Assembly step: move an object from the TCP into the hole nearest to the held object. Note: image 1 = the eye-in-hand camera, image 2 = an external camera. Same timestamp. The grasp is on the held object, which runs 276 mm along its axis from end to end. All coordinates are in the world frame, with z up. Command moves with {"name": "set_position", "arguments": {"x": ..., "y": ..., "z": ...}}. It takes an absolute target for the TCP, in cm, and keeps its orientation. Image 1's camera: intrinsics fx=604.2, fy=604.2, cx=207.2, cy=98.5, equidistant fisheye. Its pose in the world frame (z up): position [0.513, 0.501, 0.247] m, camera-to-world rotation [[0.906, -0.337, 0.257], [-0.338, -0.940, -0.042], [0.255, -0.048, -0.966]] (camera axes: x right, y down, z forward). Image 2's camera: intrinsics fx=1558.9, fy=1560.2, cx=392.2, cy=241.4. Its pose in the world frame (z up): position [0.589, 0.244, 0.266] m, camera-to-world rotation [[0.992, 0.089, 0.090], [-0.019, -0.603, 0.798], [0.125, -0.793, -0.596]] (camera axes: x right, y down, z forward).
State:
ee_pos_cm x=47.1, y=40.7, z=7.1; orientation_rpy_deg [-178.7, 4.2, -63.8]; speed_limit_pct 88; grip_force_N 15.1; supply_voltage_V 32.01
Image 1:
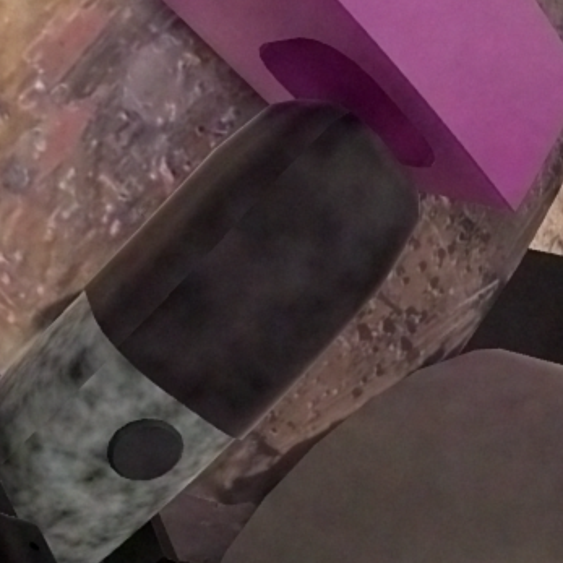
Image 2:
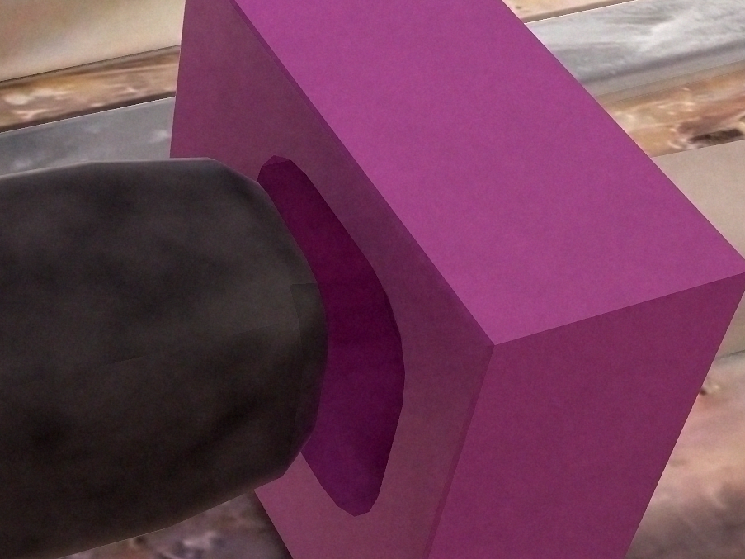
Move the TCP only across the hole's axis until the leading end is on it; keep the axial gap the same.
{"name": "set_position", "arguments": {"x": 46.8, "y": 41.2, "z": 5.6}}
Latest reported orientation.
[-178.7, 4.2, -63.8]
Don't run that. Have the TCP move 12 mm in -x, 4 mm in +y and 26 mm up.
{"name": "set_position", "arguments": {"x": 45.9, "y": 41.1, "z": 9.7}}
